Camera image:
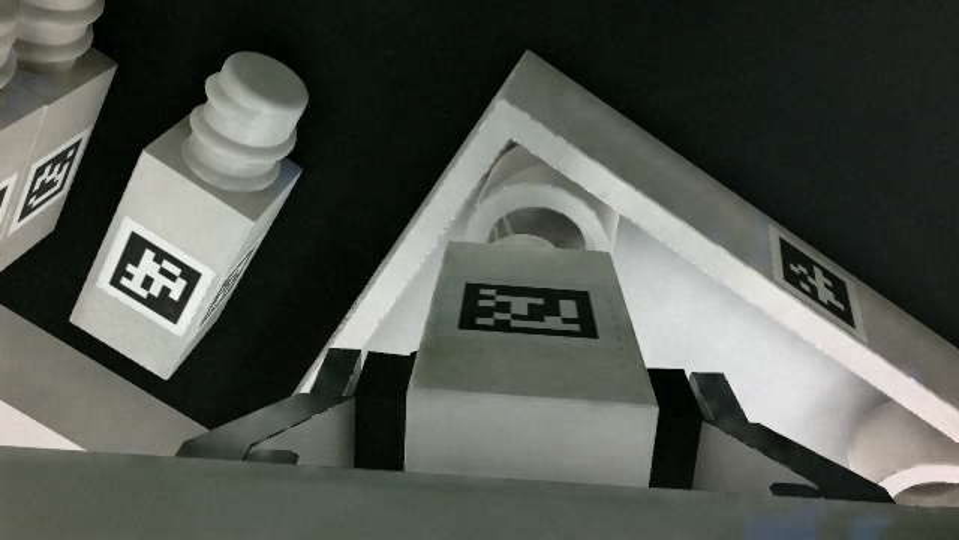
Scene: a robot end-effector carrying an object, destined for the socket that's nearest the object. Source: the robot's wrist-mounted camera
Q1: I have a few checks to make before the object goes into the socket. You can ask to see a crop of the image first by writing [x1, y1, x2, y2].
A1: [320, 50, 810, 540]
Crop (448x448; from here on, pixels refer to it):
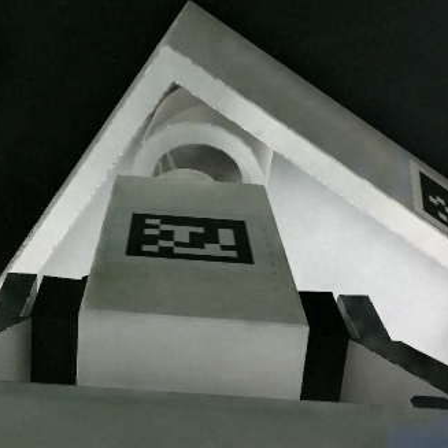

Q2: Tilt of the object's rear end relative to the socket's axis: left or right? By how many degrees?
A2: Right, 6°

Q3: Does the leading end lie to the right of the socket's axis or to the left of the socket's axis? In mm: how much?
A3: Left, 2.0 mm

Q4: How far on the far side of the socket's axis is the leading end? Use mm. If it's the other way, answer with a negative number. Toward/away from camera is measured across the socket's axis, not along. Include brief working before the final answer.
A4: Leading end at x=184, y=208, socket at x=199, y=188
Gap along the axis ≈ 4.8 mm
Pushed straight in, it lands at x=187, y=197
Its miss has a component of 13.0 px to the far side
Scale that way ≈ 3.56 px/mm
Offset = 13.0 / 3.56 = 3.7 mm
Answer: 3.7

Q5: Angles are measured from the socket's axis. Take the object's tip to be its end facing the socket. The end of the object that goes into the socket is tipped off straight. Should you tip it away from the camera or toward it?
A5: toward

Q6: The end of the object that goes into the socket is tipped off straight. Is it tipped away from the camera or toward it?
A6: away

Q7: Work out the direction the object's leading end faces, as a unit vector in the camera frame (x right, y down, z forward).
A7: [0.04, -0.31, 0.95]

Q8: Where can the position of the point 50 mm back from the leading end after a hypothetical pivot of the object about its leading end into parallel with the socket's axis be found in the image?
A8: x=136, y=348

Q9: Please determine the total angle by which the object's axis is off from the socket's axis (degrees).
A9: 16°

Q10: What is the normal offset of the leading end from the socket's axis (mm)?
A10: 4.2 mm
